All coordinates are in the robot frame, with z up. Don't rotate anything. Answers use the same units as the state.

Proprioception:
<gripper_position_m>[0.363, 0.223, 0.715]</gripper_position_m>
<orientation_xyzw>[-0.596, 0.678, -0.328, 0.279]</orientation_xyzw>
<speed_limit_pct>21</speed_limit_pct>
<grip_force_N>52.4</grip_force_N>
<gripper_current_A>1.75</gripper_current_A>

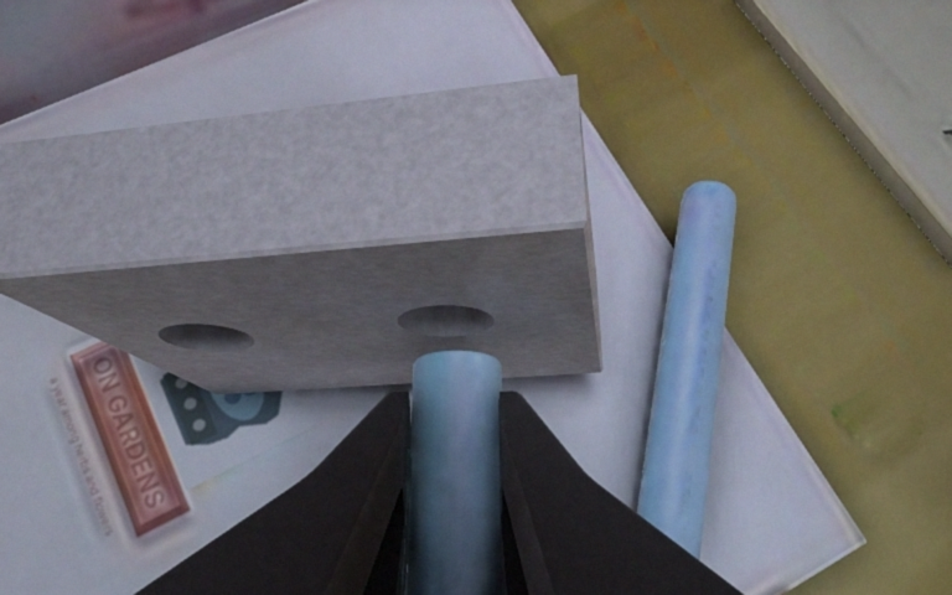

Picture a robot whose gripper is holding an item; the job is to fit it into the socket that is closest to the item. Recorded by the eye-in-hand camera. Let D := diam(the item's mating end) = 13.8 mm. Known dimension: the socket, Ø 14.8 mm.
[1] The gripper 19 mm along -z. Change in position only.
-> [0.000, 0.000, -0.019]
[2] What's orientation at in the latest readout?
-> [-0.596, 0.678, -0.328, 0.279]
